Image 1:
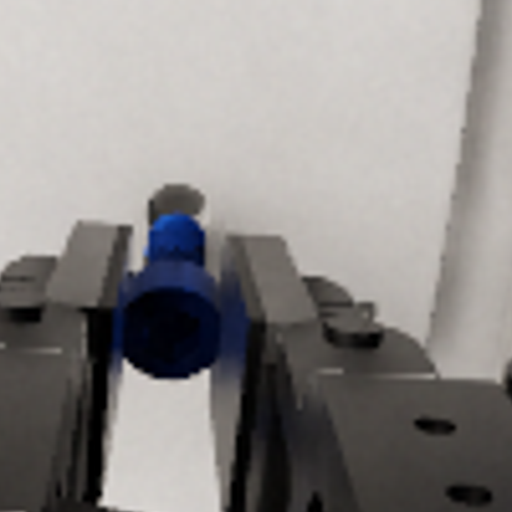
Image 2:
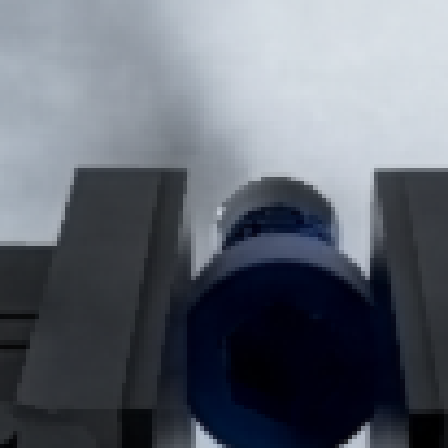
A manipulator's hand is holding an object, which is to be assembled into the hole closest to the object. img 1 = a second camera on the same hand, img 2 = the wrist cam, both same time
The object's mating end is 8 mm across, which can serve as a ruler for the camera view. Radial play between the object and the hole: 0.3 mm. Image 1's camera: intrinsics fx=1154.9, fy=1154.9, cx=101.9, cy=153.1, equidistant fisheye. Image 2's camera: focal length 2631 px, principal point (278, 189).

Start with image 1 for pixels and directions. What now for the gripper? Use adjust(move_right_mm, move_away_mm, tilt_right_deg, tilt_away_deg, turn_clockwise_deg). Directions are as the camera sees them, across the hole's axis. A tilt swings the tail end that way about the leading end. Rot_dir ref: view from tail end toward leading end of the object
adjust(-0.1, -0.4, -1, -2, 0)
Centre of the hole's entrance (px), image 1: (178, 213)
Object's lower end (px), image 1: (176, 238)
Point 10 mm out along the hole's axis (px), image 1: (175, 239)
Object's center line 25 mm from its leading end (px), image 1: (171, 323)
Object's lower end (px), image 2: (278, 260)
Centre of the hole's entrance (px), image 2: (276, 237)
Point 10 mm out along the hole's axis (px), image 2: (279, 271)
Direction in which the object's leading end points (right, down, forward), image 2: [-0.01, -0.19, 0.98]
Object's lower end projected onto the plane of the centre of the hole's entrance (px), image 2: (275, 232)
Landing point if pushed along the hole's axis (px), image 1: (178, 216)
